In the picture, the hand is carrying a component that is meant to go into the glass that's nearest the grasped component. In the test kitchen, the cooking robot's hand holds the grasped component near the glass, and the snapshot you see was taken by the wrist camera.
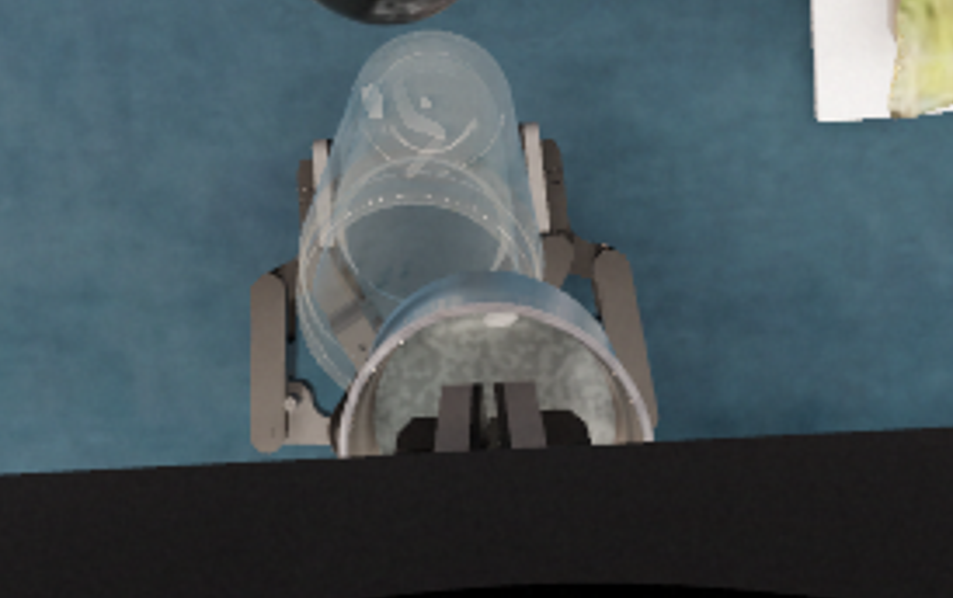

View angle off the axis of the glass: 27°
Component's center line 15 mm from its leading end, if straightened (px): (494, 445)
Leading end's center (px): (491, 396)
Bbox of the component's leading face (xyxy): [362, 269, 625, 520]
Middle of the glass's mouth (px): (417, 305)
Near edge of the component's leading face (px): (494, 269)
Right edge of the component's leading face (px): (625, 404)
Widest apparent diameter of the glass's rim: 215 px
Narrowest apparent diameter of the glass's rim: 195 px
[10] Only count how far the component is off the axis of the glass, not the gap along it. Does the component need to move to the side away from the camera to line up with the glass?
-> Yes
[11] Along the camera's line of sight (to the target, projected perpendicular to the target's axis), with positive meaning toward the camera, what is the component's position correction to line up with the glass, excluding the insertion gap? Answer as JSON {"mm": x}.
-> {"mm": -18.0}
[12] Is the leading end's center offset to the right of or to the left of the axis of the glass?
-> Right
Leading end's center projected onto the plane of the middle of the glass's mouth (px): (482, 241)
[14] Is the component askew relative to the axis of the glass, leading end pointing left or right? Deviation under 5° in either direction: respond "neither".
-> neither
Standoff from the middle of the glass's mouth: 70.6 mm
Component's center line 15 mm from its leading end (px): (493, 436)
